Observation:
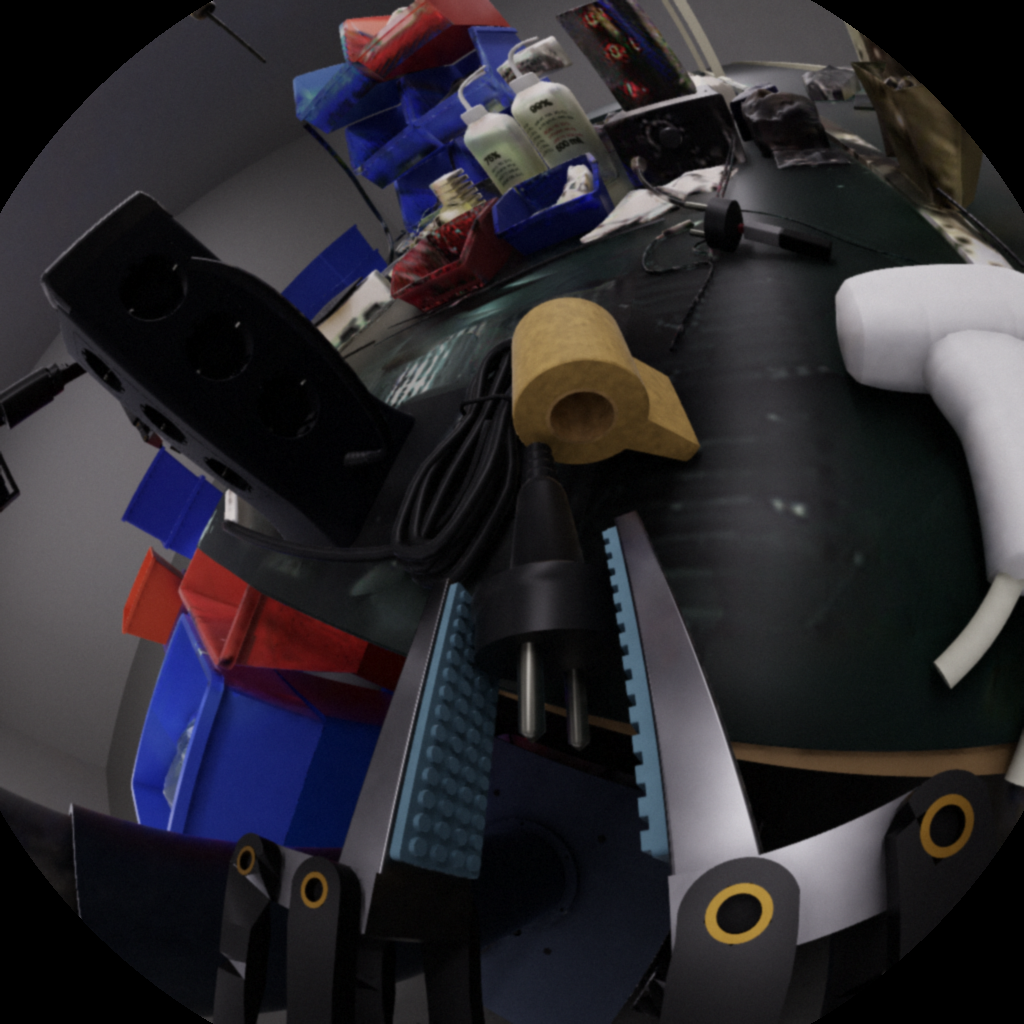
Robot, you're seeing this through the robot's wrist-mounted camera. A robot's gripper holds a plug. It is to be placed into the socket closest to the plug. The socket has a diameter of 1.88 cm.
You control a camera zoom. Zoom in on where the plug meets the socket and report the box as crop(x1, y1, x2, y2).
crop(380, 290, 700, 610)
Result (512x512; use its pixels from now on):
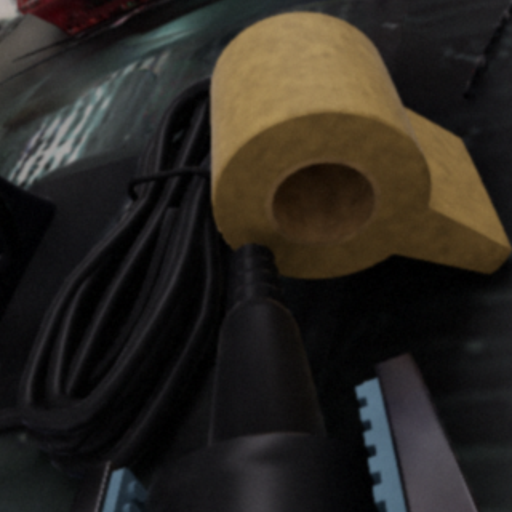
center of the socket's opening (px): [323, 204]
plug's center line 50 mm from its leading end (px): [271, 490]
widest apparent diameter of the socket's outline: 104 px
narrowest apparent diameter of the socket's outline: 78 px
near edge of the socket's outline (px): [320, 162]
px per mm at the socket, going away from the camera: 4.2
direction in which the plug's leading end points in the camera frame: [-0.01, -0.76, 0.65]
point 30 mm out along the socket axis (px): [347, 334]
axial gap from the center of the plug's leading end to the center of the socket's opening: 2.7 mm
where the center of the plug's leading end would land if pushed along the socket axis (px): [251, 240]
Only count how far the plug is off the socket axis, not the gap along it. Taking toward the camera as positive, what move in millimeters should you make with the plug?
6.9 mm
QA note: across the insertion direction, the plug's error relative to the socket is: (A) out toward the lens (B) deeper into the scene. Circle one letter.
B
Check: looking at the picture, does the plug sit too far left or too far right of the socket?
Too far left
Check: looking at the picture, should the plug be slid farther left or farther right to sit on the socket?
Farther right
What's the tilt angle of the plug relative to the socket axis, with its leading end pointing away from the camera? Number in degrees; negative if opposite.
4
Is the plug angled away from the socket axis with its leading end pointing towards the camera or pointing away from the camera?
away
